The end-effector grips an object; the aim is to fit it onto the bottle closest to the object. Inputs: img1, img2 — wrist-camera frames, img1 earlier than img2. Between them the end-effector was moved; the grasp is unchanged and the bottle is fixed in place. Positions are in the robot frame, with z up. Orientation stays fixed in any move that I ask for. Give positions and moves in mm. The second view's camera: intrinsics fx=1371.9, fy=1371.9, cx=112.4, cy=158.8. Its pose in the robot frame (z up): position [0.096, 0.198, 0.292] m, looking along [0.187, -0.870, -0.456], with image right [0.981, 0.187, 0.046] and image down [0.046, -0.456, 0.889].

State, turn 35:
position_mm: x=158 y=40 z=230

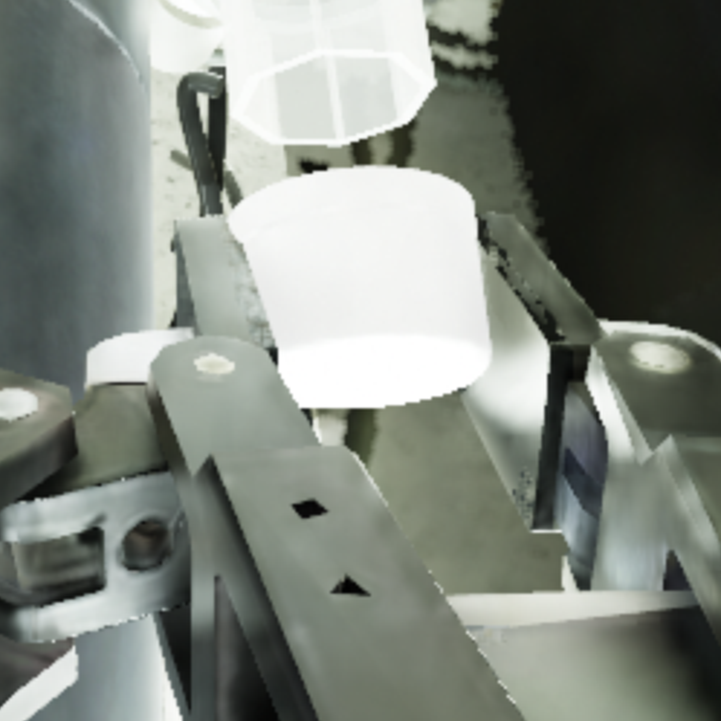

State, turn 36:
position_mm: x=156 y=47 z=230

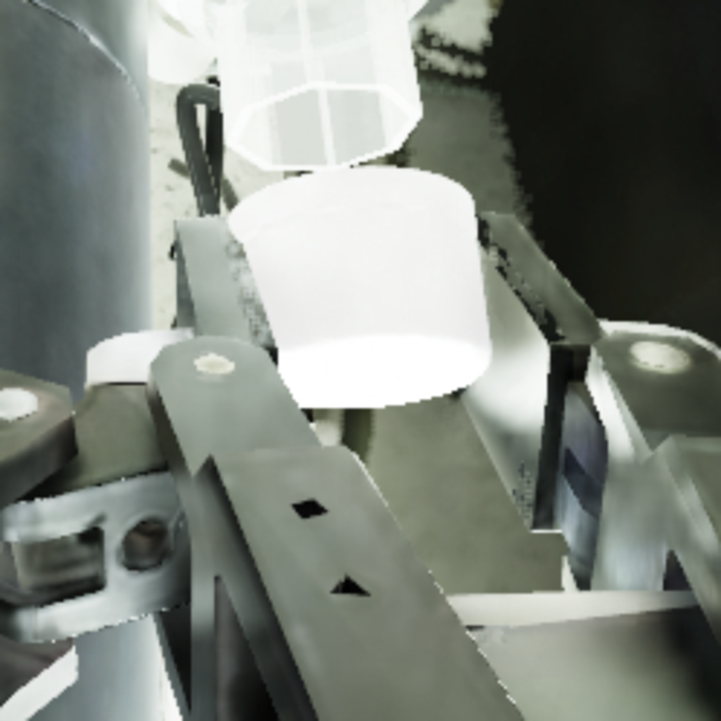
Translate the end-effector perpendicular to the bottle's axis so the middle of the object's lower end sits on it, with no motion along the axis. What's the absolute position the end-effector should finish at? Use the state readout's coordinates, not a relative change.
x=153 y=49 z=230
